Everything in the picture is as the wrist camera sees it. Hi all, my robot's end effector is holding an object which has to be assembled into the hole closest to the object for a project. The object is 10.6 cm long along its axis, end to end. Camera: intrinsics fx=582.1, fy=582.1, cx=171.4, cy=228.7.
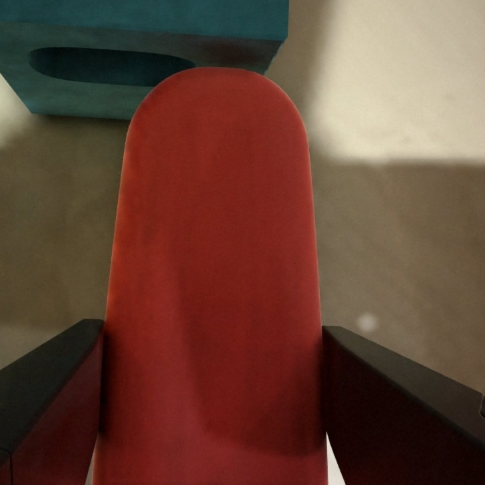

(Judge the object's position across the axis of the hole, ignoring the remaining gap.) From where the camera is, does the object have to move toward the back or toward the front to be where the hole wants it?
back
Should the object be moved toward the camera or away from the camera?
away from the camera
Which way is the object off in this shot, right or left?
It's off to the right.
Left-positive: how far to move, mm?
21 mm
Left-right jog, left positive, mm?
21 mm
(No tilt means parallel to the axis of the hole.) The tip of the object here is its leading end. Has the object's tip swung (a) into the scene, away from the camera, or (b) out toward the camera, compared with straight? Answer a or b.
a
